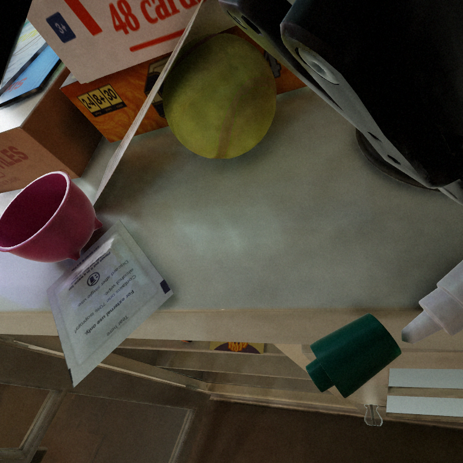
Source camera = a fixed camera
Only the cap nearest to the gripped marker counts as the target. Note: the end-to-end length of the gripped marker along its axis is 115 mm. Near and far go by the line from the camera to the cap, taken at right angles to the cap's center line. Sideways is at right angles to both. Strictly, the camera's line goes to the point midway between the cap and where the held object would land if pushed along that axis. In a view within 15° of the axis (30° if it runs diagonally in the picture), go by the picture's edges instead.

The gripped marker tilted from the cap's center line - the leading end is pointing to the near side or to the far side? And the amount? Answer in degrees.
13° to the far side

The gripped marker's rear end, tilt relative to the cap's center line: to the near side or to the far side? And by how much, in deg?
13° to the near side

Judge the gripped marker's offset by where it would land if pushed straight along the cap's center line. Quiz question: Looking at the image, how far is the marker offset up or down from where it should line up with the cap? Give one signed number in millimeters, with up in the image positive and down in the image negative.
-5 mm

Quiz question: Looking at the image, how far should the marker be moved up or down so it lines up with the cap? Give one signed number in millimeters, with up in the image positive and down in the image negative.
+5 mm
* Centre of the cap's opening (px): [384, 332]
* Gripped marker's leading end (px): [401, 340]
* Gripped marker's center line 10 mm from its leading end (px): [428, 322]
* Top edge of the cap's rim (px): [370, 315]
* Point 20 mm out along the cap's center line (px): [435, 298]
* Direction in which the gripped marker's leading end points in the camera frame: [-0.72, 0.66, 0.22]
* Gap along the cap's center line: 3 mm
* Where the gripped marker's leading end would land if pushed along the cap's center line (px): [394, 345]
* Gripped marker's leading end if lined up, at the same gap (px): [391, 327]
